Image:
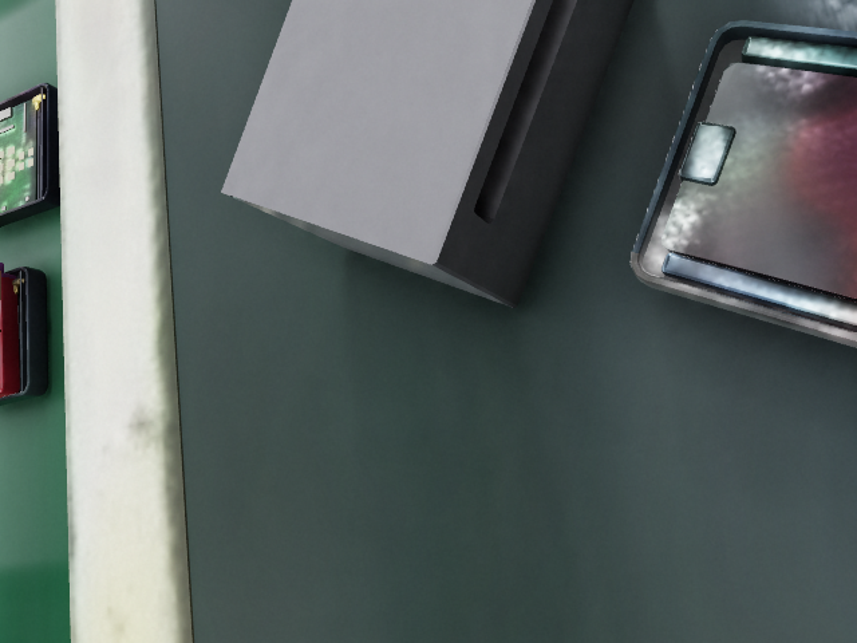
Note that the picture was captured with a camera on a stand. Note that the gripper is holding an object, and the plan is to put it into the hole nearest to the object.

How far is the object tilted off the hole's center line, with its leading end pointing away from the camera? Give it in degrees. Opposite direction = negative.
1
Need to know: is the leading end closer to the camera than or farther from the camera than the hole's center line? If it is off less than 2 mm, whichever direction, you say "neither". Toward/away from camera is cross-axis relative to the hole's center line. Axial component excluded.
farther
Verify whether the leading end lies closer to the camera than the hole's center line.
no
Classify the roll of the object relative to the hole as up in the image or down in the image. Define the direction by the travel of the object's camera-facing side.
down
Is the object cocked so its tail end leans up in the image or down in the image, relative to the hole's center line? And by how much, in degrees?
up, 1 degree
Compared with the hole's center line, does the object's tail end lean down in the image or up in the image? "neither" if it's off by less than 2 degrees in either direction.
neither
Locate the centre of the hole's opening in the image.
(529, 94)
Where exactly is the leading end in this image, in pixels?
(672, 153)
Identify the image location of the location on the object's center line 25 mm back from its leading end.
(815, 183)
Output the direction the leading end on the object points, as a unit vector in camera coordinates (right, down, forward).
[-0.83, -0.32, 0.46]
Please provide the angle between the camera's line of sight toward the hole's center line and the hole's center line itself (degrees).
67 degrees
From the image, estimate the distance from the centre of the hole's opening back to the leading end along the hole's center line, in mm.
29 mm
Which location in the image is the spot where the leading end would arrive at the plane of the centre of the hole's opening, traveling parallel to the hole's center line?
(534, 123)
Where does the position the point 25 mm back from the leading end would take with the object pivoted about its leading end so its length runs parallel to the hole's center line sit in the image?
(814, 185)
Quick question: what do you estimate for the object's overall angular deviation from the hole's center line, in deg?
2 degrees
